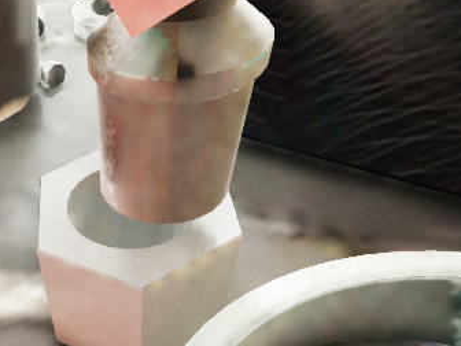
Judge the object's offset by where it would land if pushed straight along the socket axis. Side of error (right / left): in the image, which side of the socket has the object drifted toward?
Right
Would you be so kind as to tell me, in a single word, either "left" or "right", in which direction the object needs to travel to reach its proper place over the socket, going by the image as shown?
left
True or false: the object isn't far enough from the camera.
True
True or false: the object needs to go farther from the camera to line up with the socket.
True
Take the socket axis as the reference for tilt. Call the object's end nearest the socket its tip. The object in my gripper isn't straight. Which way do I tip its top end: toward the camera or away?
Toward the camera.
